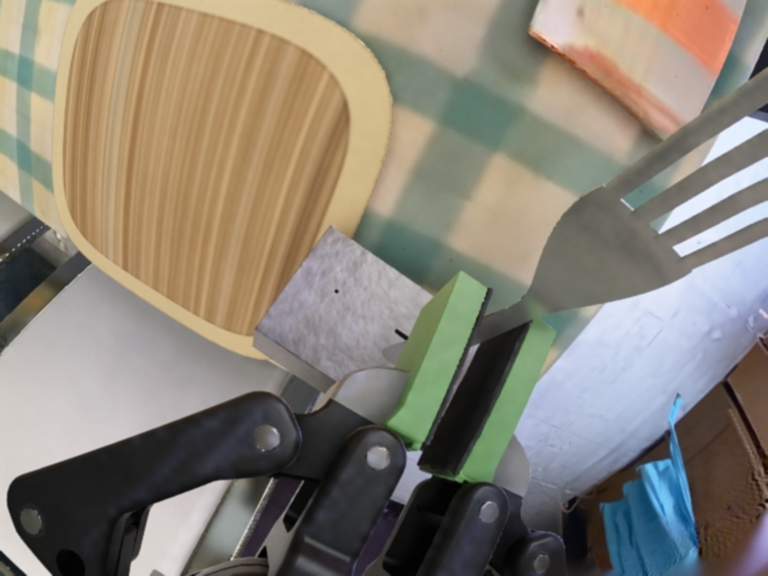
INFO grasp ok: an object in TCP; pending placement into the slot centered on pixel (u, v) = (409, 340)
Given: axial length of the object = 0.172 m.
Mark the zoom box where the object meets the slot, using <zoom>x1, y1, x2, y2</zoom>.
<zoom>320, 300, 450, 430</zoom>
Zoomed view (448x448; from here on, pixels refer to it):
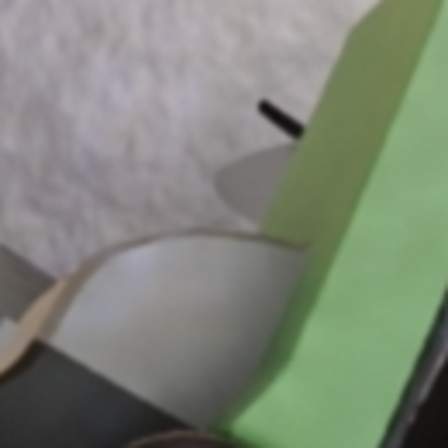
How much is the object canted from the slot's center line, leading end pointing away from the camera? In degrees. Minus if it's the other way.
5
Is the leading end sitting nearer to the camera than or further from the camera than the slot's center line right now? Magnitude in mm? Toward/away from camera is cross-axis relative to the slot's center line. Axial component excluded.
14.3 mm nearer
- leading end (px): (245, 215)
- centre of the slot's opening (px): (307, 138)
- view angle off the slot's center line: 26°
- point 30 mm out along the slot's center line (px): (409, 86)
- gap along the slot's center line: 3.1 mm
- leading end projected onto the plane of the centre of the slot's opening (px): (236, 219)
